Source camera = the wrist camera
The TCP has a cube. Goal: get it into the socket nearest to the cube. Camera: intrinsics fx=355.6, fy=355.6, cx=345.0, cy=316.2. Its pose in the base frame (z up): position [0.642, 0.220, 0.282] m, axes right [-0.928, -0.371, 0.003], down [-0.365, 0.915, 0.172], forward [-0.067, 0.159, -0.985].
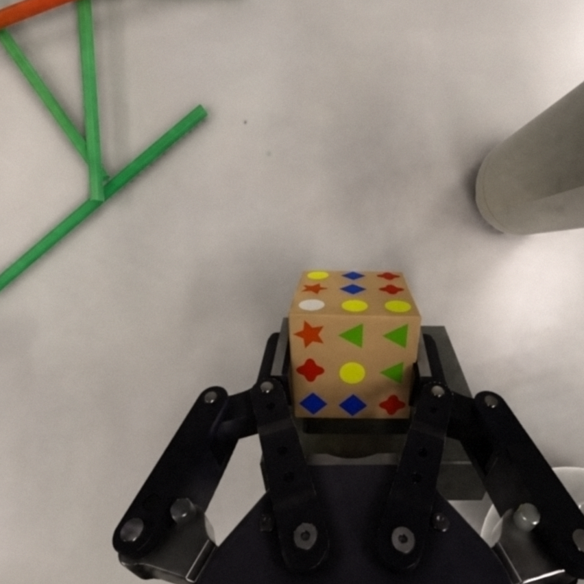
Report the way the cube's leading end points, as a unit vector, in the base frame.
[-0.36, 0.89, -0.29]

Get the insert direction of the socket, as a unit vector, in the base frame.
[-0.32, 0.84, -0.43]

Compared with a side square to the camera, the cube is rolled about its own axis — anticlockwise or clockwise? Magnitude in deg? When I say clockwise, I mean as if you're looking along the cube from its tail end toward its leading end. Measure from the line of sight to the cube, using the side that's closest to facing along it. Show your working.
Across its leading end, its midline runs from [301, 384] to [401, 384]
Square to the camera, that would run from [301, 383] to [401, 385]
So it's rolled about 1° anticlockwise
So: anticlockwise, 1 degree

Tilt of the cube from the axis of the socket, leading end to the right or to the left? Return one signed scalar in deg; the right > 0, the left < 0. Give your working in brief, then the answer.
Leading end at [351, 384]
50 mm back along its center line: [352, 298]
If it were straight, that would be at [354, 306]
The difference has a component of 3.0 px to the left
At about 2.18 px/mm, that's 3.0 / 2.18 = 1.4 mm
Its tail end leans asin(1.4 / 50) = 2° that way, so its leading end points to the right
So: 2

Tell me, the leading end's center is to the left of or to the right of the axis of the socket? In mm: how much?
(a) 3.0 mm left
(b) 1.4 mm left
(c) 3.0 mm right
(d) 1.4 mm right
a

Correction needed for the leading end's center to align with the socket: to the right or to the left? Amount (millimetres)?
right, 3.0 mm

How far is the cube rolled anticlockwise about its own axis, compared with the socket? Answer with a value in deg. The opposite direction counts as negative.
-1

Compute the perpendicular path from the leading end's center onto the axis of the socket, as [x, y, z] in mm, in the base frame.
[-2.5, -2.2, -2.4]

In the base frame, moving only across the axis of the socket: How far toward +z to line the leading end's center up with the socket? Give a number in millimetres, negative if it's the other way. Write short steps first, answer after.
Move to the right ≈ 3.0 mm, along [-0.94, -0.33, 0.05]
Move away from the viewer ≈ 2.8 mm, along [0.11, -0.42, -0.90]
z: 3.0 × 0.05 + 2.8 × -0.9 = -2.4 mm
So: -2.4

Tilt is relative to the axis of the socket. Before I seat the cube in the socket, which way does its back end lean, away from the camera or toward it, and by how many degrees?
Away from the camera, by 9 degrees.

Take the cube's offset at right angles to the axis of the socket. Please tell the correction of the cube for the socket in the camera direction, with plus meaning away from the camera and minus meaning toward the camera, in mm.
+2.8 mm

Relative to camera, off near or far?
Near

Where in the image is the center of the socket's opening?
[356, 390]

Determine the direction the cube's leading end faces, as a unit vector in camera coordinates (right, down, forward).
[0.00, 0.89, 0.45]

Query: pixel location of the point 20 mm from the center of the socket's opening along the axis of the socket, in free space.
[358, 363]

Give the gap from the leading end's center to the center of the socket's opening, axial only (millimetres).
7.7 mm

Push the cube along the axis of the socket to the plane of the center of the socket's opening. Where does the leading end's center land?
[351, 394]

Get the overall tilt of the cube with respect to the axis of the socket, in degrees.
9 degrees
